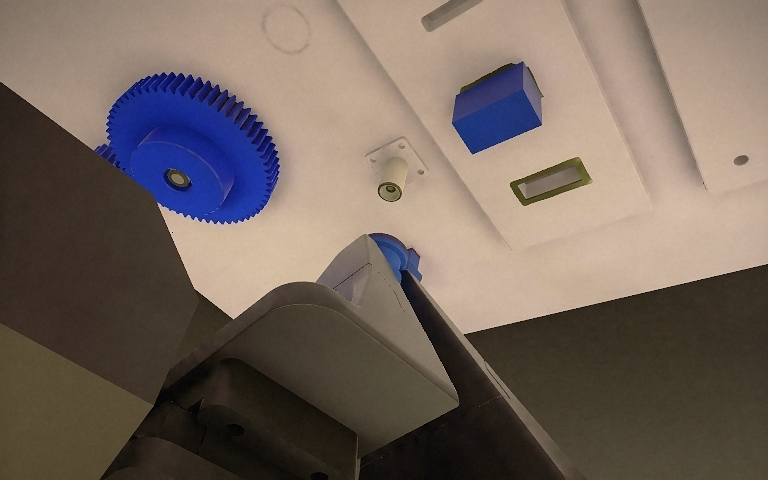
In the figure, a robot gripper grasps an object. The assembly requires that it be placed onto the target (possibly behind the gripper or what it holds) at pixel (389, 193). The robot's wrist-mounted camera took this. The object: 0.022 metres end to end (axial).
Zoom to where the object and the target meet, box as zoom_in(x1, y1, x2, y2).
zoom_in(320, 140, 480, 300)
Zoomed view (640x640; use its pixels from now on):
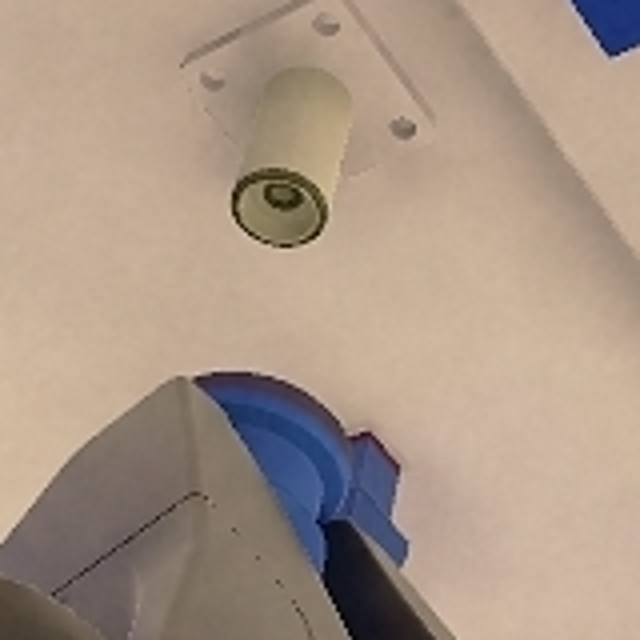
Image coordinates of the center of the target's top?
(278, 212)
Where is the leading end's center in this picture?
(254, 438)
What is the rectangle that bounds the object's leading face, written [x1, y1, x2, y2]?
[155, 364, 354, 506]
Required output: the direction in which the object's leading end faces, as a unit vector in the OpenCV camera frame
[0.19, -0.70, 0.68]
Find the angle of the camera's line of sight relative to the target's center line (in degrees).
42
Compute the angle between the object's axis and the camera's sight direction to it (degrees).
48
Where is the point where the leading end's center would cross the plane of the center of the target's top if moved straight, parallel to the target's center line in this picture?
(324, 158)
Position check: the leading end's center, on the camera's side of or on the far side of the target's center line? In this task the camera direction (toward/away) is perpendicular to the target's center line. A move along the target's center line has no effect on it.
camera's side
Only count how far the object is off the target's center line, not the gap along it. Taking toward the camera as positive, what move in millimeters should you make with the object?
-6.9 mm
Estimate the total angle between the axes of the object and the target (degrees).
1
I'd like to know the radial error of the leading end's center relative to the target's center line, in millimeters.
7.4
